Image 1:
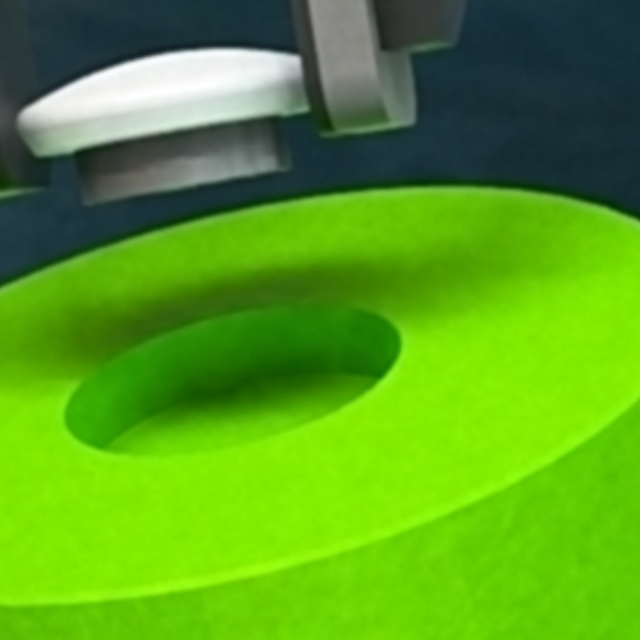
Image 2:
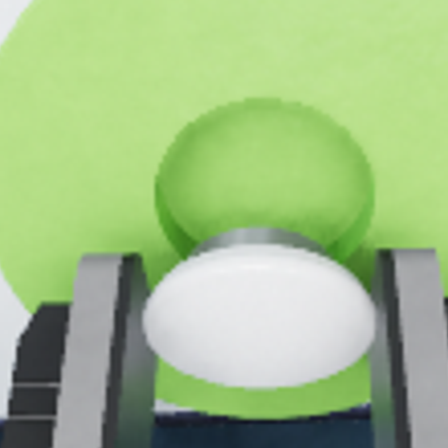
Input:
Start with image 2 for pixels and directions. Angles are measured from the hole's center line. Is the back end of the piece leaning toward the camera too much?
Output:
No
